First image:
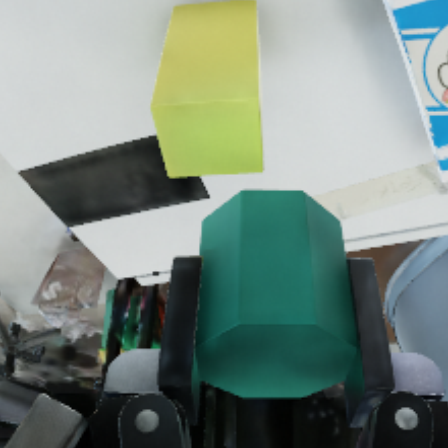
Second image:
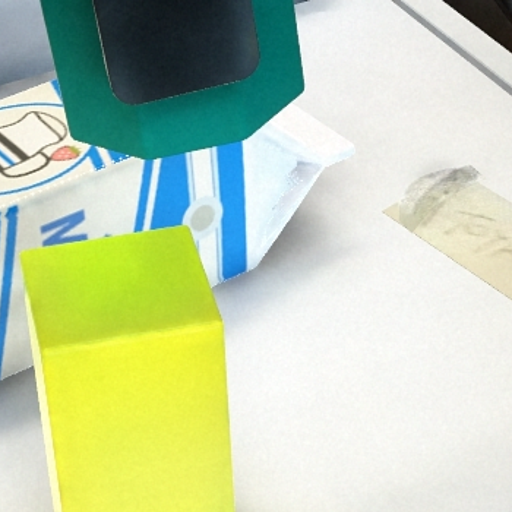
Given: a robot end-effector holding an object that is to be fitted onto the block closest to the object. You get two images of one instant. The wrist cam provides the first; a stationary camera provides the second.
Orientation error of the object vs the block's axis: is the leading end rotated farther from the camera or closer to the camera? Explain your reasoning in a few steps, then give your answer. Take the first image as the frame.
If it were straight, the object would be seen about 54° from end-on
It's seen about 49° from end-on
Its rear end leans 54 - 49 = 5° closer to the camera, so its leading end points farther from the camera
Final answer: farther
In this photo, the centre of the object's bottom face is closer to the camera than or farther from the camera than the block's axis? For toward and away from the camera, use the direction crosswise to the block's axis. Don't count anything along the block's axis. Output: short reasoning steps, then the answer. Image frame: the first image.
The first image: leading end at [271, 238], block at [209, 141]
The second image: leading end at [182, 92], block at [117, 284]
Let g be the gap along the axis, d the offset away from the first image's camera, and s the offset to the right in the first image
s ≈ 17.7 mm
In the first image it looks 25.2 mm out along the axis: 0.68 g + 0.73 d - 0.06 s = 25.2
In the second image it looks 13.5 mm across the axis (right is positive): 1.0 d - 0.02 s = 13.5
Solving: g = 23.7 mm, d = 13.9 mm
Final answer: farther
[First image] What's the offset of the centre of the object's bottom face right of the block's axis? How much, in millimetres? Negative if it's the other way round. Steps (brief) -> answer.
Leading end at [271, 238], block at [209, 141]
Gap along the axis ≈ 23.8 mm
Pushed straight on, it lands at [269, 175]
Its miss has a component of 60.1 px right
Scale that way ≈ 3.41 px/mm
Offset = 60.1 / 3.41 = 17.6 mm
Final answer: 17.6
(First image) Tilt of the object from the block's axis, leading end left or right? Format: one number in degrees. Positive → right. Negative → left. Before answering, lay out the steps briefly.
Leading end at [271, 238]
30 mm back along its center line: [274, 332]
If it were straight, that would be at [274, 337]
The difference has a component of 0.8 px left
At about 4.11 px/mm, that's 0.8 / 4.11 = 0.2 mm
Its rear end leans asin(0.2 / 30) = 0° that way
Final answer: 0
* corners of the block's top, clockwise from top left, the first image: [147, 106], [260, 98], [264, 174], [167, 179]
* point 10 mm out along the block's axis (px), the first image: [207, 166]
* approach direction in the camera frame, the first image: [0.01, -0.84, 0.55]
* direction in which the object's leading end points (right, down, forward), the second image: [0.16, 0.78, 0.61]
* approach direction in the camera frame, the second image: [0.07, 0.79, 0.60]
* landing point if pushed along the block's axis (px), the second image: [191, 215]
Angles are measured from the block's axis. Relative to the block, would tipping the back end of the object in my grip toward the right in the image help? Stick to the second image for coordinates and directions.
Yes
